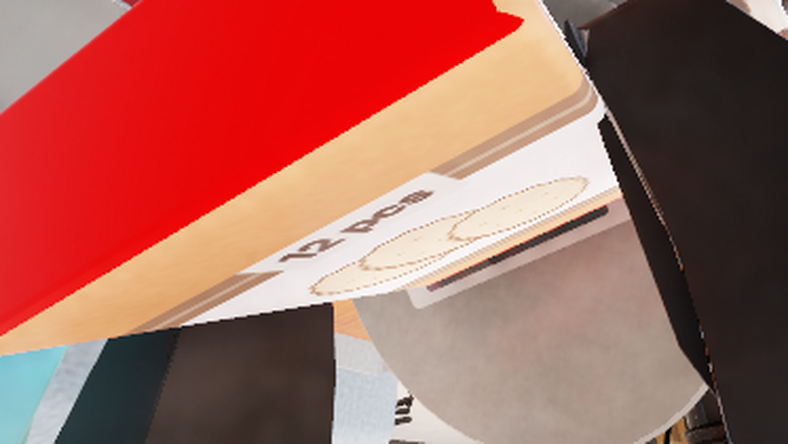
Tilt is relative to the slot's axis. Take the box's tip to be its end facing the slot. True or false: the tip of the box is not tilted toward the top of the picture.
True

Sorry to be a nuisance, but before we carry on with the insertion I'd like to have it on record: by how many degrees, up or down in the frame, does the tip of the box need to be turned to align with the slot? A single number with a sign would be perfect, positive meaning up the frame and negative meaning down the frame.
+8°

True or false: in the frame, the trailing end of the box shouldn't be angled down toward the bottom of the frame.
False

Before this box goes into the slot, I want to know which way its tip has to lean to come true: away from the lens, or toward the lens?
Toward the lens

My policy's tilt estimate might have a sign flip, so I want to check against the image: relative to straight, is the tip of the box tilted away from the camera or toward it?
The tip is tilted away from the camera.

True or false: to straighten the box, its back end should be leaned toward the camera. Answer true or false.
false

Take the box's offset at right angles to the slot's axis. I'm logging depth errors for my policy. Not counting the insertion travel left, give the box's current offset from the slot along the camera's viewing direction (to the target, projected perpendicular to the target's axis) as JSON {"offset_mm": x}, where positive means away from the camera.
{"offset_mm": -11.2}

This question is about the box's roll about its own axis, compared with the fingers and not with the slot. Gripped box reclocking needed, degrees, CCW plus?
-2°

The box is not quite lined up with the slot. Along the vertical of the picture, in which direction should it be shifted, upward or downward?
Downward
